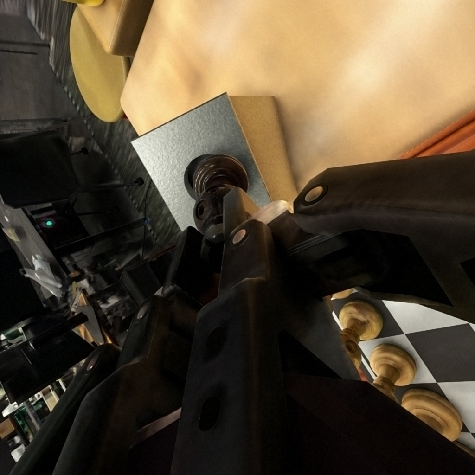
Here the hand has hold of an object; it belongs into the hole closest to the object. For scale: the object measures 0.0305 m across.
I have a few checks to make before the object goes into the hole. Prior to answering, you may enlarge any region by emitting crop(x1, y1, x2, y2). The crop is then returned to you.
crop(150, 130, 300, 280)
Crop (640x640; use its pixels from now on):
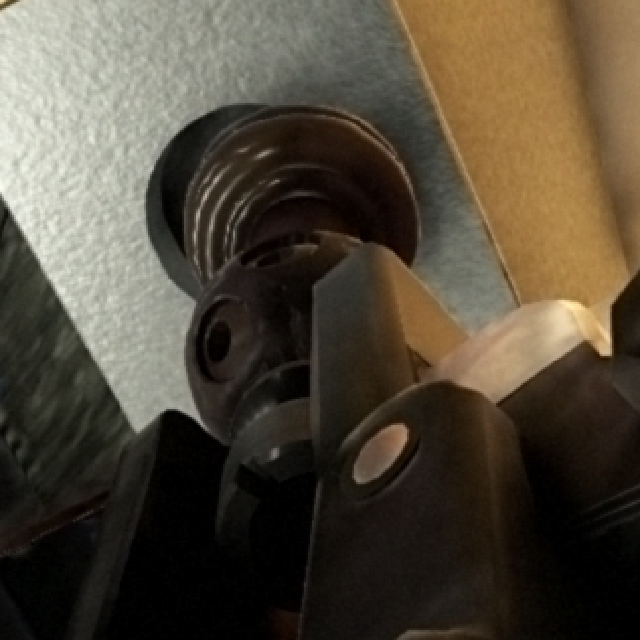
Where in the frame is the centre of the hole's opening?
(256, 216)
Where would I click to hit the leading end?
(300, 212)
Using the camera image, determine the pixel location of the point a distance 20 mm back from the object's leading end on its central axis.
(304, 266)
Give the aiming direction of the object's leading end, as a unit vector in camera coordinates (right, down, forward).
[-0.08, -0.51, 0.86]
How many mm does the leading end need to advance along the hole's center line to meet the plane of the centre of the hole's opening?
Can't tell exactly from nearly end-on: roughly 1 to 19 mm. A look from the side would settle it.
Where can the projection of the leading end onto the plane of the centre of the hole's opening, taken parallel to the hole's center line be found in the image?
(302, 201)
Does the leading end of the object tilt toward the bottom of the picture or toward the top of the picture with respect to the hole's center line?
Up
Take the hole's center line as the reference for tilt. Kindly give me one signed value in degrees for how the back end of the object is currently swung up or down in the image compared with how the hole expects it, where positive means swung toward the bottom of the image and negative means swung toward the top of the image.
+7°
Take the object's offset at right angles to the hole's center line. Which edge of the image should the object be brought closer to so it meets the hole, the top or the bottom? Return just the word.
bottom
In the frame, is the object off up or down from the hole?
up
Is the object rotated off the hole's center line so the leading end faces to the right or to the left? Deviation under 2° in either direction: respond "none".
Left
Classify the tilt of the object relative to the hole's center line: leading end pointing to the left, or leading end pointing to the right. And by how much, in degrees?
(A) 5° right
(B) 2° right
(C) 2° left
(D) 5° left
D
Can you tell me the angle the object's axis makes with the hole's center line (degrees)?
8°
